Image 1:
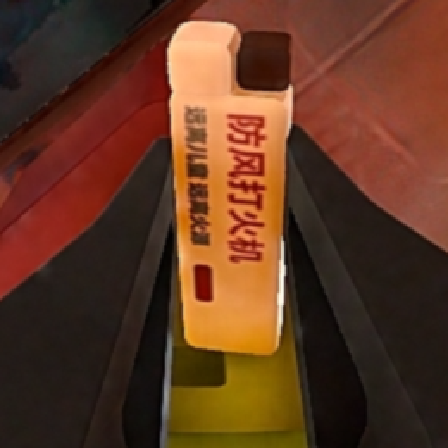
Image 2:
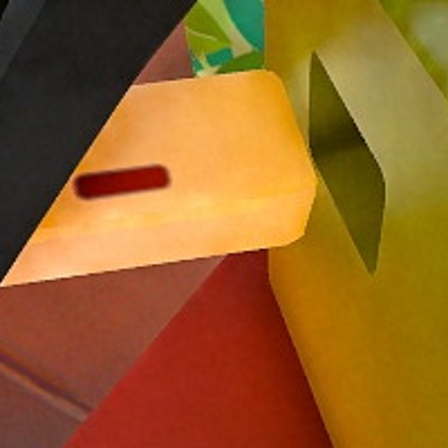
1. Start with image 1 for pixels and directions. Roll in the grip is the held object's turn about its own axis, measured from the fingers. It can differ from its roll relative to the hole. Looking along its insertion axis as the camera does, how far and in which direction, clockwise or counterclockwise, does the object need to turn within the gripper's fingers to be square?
It needs to turn 11° counterclockwise in the fingers.

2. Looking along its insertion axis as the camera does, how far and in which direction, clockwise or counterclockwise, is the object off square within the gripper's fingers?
It's 11° clockwise off square in the fingers.

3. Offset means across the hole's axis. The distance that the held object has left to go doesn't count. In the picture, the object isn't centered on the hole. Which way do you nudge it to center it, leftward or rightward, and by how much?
Leftward, 13.1 mm

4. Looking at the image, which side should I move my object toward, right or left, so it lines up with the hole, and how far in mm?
Left, 13.1 mm

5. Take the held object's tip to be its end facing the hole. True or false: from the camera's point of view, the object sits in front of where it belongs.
False

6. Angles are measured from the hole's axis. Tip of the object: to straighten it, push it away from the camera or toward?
Toward

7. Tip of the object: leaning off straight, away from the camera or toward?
Away

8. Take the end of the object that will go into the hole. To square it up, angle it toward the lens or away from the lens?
Toward the lens

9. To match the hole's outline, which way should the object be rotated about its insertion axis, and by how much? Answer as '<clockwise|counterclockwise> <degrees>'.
counterclockwise 10

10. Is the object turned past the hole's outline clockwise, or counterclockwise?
clockwise
